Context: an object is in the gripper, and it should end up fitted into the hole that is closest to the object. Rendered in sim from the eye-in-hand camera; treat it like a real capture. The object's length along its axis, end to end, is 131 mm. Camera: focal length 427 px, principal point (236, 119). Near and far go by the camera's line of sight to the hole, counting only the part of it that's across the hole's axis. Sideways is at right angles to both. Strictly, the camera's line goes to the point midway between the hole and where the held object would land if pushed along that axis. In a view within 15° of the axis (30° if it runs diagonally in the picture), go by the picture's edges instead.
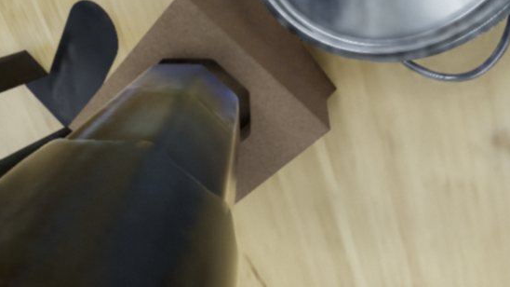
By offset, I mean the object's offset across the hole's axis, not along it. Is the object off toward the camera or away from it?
toward
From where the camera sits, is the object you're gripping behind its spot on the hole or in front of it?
In front
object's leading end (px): (184, 115)
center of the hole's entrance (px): (193, 112)
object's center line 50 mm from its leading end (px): (151, 180)
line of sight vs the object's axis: 30.8°
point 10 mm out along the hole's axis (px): (188, 122)
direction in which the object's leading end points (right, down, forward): [0.13, -0.46, 0.88]
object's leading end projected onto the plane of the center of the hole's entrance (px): (192, 98)
